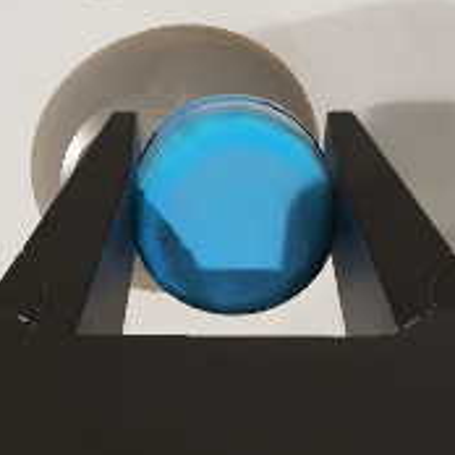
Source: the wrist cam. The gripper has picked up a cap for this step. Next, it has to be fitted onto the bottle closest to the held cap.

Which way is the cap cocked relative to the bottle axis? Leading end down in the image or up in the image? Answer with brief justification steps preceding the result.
Leading end at (232, 191)
10 mm back along its center line: (234, 207)
If it were straight, that would be at (232, 204)
The difference has a component of 3.4 px down in the image
At about 6.46 px/mm, that's 3.4 / 6.46 = 0.5 mm
Its back end leans asin(0.5 / 10) = 3° that way, so its leading end points up in the image
=> Up
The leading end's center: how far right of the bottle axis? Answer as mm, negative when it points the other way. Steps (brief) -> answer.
Leading end at (232, 191), bottle at (145, 194)
Gap along the axis ≈ 4.1 mm
Pushed straight on, it lands at (232, 186)
Its miss has a component of 86.1 px right
Scale that way ≈ 5.96 px/mm
Offset = 86.1 / 5.96 = 14.4 mm
=> 14.4
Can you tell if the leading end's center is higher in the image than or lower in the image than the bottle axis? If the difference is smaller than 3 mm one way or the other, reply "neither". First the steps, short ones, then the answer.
Leading end at (232, 191), bottle at (145, 194)
Gap along the axis ≈ 4.1 mm
Pushed straight on, it lands at (232, 186)
Its miss has a component of 8.8 px up in the image
Scale that way ≈ 5.89 px/mm
Offset = 8.8 / 5.89 = 1.5 mm
=> neither
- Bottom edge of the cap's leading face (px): (231, 285)
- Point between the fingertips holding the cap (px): (219, 132)
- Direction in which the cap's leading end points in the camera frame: [0.02, -0.13, 0.99]
